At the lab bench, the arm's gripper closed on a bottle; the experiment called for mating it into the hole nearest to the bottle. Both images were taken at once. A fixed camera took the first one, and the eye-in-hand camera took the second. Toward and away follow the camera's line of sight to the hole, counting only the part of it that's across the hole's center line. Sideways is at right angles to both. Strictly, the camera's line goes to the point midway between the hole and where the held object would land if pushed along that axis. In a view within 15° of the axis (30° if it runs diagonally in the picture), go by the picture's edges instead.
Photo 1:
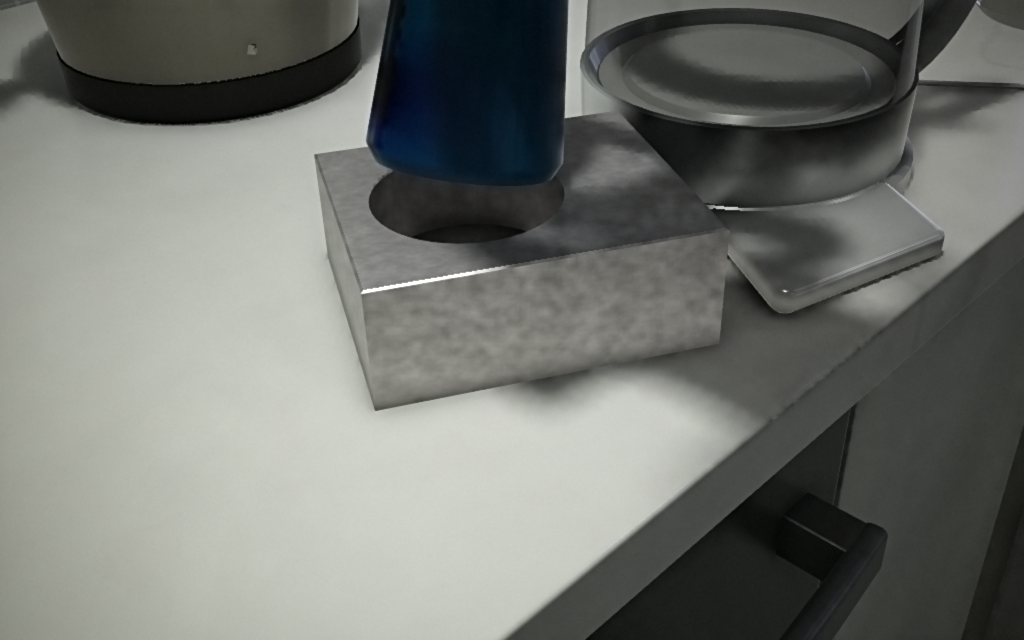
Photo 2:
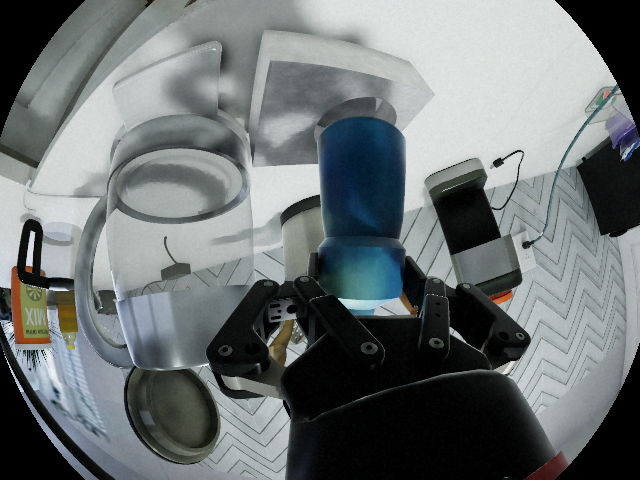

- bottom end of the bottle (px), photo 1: [463, 165]
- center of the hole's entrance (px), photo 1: [466, 195]
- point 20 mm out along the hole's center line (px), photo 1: [464, 146]
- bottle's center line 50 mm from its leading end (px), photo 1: [477, 26]
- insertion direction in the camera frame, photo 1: [0.03, 0.83, 0.56]
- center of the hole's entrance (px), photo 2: [356, 128]
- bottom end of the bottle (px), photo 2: [361, 139]
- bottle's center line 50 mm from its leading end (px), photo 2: [362, 196]
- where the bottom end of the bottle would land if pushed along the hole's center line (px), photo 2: [357, 128]
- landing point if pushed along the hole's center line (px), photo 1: [464, 195]
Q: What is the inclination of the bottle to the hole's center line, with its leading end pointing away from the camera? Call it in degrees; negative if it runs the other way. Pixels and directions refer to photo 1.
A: -15.4
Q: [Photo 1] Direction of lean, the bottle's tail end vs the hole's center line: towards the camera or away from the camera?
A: away
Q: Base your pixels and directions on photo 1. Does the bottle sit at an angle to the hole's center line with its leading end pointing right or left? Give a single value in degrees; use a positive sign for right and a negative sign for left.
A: -9.0
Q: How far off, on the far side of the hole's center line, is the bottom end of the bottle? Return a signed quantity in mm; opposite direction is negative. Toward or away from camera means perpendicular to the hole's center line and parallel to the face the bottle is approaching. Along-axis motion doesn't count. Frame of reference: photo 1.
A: 0.1
